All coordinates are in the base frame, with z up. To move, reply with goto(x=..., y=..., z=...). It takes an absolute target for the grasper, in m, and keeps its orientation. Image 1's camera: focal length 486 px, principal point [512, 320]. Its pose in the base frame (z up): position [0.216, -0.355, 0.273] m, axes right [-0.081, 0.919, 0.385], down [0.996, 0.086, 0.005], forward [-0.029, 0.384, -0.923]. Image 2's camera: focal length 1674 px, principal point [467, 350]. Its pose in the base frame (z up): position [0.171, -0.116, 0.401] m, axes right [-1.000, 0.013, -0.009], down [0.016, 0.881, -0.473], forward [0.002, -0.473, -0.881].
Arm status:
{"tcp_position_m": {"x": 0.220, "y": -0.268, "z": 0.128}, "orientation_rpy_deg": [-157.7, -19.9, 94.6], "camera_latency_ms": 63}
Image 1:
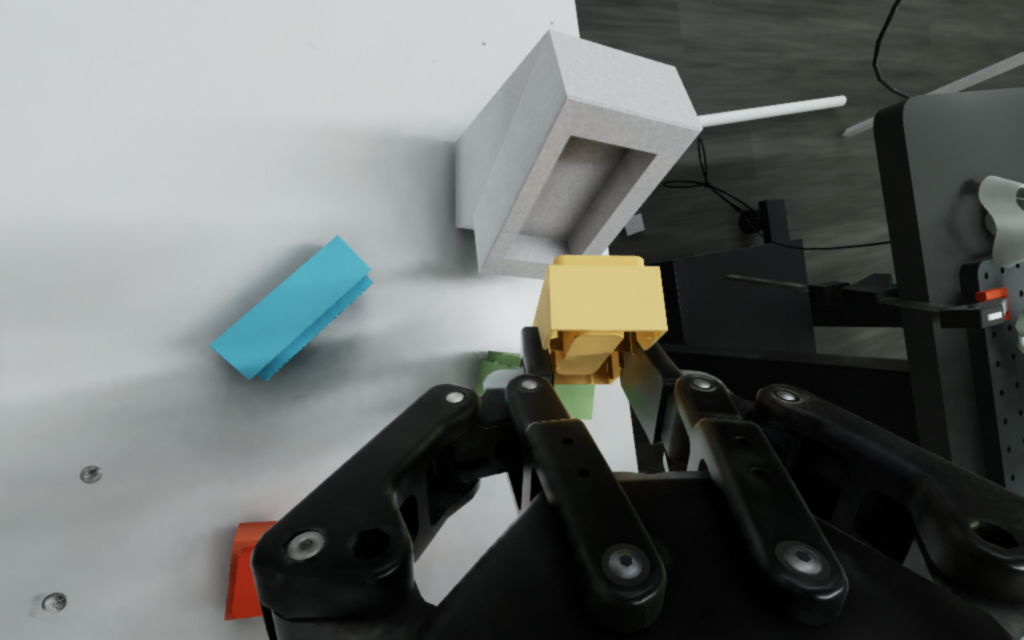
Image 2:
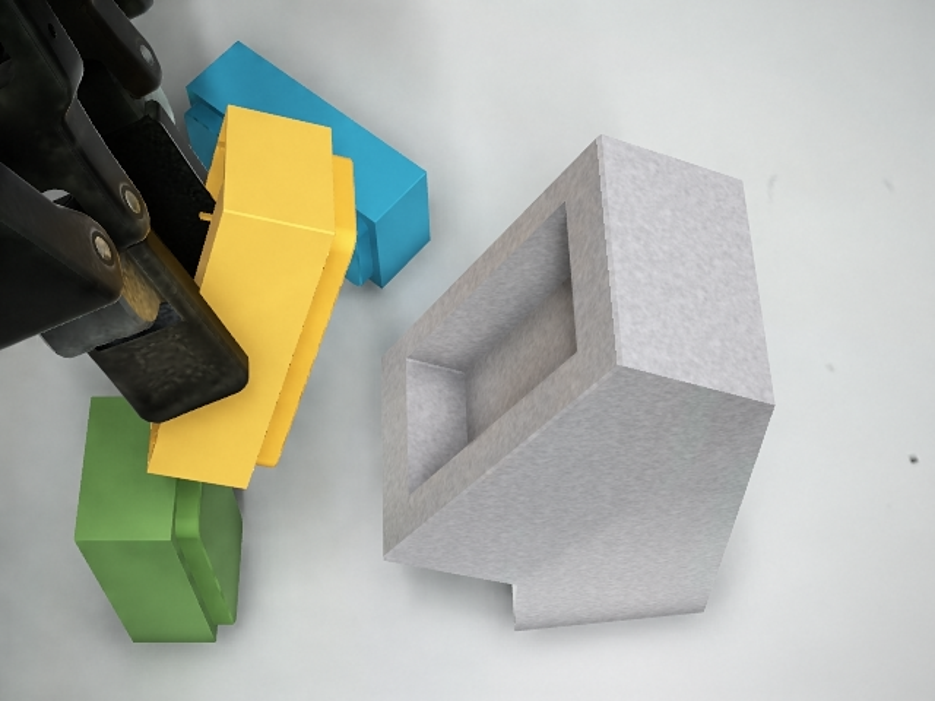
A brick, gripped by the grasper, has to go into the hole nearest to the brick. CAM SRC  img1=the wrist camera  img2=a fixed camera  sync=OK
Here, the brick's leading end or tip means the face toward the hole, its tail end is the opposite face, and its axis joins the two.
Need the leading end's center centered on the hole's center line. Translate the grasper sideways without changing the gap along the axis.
goto(x=0.218, y=-0.267, z=0.131)
